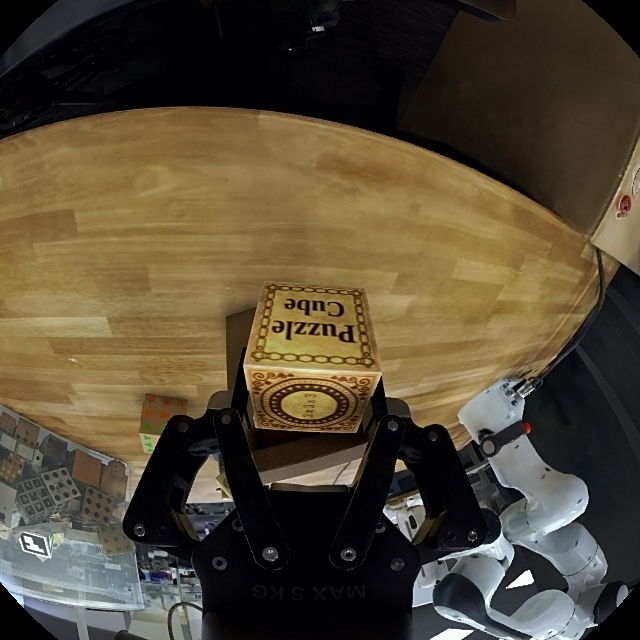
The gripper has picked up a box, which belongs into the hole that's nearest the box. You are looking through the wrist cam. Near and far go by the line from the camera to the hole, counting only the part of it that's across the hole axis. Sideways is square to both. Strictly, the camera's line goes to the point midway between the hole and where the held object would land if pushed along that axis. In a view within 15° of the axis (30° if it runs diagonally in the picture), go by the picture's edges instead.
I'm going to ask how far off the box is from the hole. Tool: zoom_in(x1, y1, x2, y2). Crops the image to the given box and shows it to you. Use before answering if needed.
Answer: zoom_in(210, 270, 450, 510)
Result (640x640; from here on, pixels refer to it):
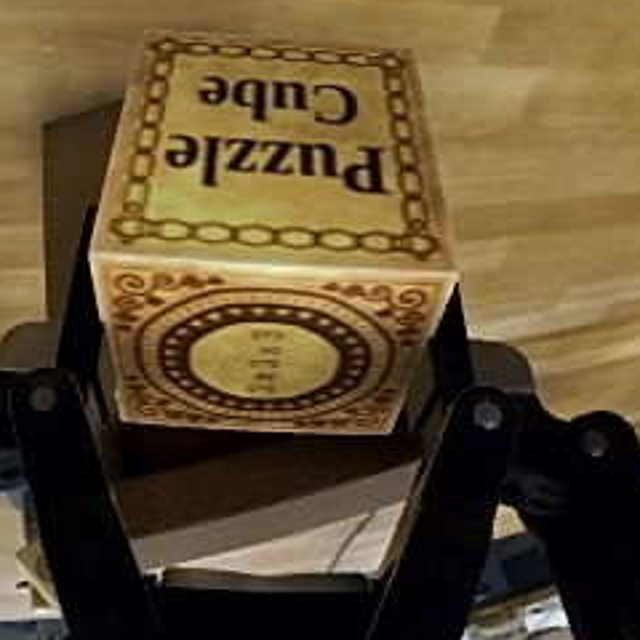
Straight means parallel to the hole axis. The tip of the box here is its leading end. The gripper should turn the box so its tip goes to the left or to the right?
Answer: So the tip goes to the right.
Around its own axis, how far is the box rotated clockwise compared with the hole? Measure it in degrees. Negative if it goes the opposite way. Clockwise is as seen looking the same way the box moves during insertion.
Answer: 14
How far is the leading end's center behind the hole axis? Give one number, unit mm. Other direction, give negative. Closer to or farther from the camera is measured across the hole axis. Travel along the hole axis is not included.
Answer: -7.5
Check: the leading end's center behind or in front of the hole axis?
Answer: In front
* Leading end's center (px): (259, 316)
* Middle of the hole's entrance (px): (202, 342)
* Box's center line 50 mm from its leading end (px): (274, 164)
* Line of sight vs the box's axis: 34°
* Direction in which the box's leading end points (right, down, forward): [-0.09, 0.74, 0.67]
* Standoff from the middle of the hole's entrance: 11.2 mm
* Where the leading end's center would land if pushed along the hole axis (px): (268, 338)
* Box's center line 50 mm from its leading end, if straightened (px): (202, 178)
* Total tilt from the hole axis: 16°
